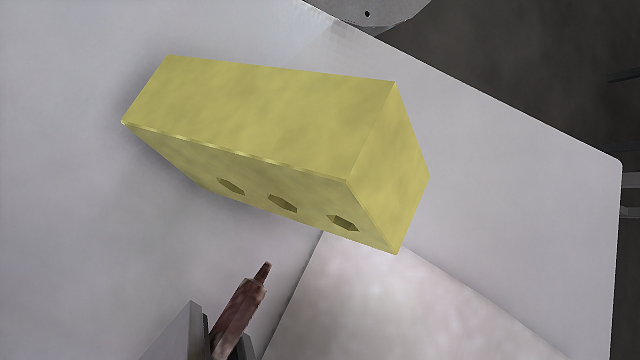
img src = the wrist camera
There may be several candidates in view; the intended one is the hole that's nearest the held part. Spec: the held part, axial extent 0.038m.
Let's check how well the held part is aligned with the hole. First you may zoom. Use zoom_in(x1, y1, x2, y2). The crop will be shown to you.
zoom_in(180, 130, 410, 360)
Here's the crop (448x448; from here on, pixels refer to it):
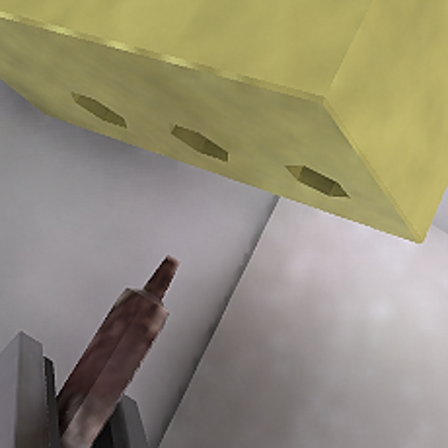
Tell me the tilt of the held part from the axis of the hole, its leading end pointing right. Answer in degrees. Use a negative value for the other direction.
+4
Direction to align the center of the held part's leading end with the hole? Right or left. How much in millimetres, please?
left, 4.7 mm
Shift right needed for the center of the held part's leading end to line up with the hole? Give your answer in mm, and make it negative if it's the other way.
-4.7
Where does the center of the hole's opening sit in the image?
(198, 142)
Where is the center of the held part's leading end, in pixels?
(174, 258)
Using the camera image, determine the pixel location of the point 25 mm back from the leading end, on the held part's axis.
(75, 419)
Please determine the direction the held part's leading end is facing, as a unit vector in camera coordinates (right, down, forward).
[0.49, -0.80, 0.35]
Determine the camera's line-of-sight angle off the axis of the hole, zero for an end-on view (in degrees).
77 deg
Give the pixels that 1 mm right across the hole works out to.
6.7
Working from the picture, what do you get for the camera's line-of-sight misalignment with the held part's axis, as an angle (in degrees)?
82 deg
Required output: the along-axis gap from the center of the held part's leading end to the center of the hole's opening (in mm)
16.8 mm
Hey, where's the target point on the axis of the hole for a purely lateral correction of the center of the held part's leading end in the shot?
(144, 243)
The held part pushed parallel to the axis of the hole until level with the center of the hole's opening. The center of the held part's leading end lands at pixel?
(226, 157)
